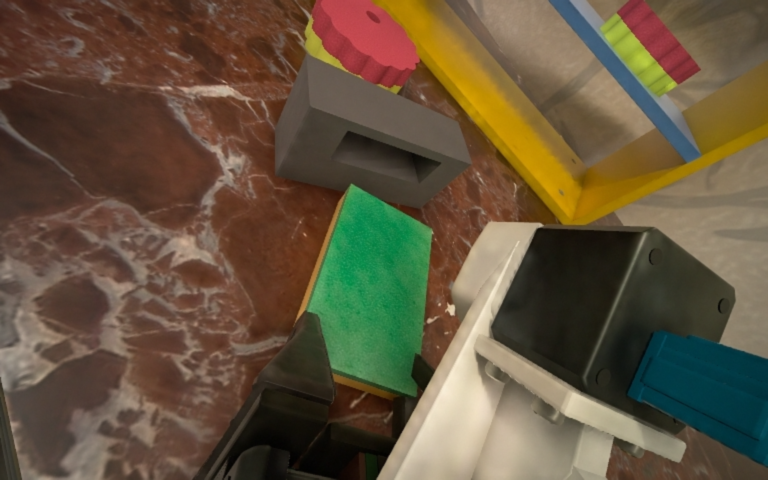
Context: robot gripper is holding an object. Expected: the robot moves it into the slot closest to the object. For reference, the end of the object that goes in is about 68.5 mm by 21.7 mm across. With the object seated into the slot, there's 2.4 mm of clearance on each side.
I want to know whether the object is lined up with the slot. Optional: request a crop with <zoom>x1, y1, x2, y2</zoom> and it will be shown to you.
<zoom>200, 70, 610, 480</zoom>
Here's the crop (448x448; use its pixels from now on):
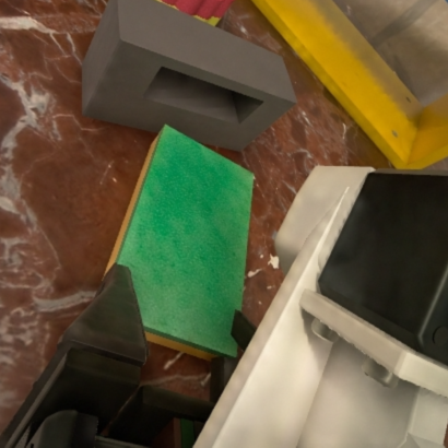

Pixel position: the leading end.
(203, 158)

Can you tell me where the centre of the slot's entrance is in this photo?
(205, 99)

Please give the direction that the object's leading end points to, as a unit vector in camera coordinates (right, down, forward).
[0.16, -0.77, 0.62]

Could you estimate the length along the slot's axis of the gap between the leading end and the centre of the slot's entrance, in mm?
21.2

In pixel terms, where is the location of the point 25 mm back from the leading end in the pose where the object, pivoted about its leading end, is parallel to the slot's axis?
(209, 192)

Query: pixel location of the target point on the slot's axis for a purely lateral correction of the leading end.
(211, 128)

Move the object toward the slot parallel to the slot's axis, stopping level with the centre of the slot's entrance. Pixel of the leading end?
(198, 132)

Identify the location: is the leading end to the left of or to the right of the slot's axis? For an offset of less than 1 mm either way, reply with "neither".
left

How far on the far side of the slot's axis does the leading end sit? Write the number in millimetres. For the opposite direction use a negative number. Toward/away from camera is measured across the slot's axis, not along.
+32.7

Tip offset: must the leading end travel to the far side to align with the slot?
no

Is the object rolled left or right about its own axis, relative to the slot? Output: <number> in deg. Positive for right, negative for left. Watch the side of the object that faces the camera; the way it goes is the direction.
-1

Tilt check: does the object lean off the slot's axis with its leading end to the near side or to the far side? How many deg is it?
15° to the far side

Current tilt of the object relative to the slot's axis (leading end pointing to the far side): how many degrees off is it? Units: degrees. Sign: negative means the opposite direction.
+15

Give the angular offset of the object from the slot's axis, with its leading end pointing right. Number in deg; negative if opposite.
+16

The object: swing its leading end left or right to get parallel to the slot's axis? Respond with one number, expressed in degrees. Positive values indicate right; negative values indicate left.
-16
